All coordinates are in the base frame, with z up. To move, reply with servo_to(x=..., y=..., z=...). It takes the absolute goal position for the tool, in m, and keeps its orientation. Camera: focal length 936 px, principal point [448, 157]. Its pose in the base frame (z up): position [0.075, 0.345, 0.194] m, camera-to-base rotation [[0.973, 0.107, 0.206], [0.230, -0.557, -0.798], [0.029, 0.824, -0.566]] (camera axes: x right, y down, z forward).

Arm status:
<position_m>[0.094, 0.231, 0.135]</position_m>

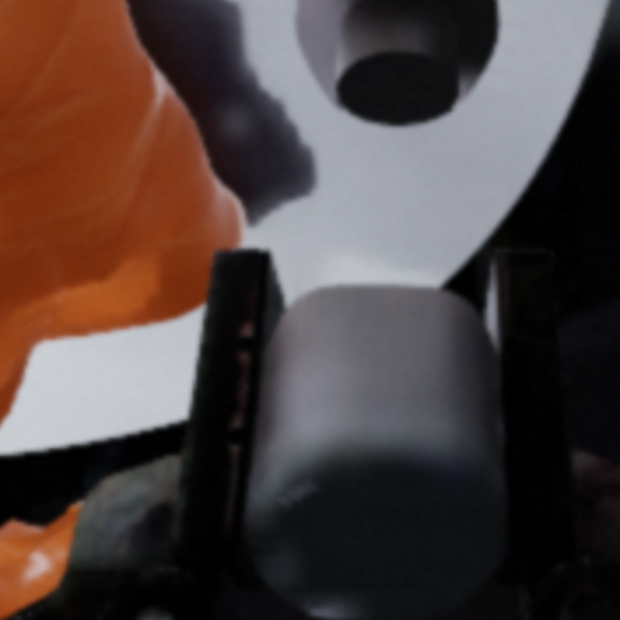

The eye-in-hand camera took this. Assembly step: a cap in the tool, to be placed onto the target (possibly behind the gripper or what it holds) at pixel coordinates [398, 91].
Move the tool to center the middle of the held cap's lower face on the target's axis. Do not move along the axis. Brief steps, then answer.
Now at [0.094, 0.231, 0.135]
Move by [0.000, 0.009, 0.000]
x: 0.094 + 0.000 = 0.094
y: 0.231 + 0.009 = 0.240
z: 0.135 + 0.000 = 0.135
Final answer: servo_to(x=0.094, y=0.240, z=0.135)
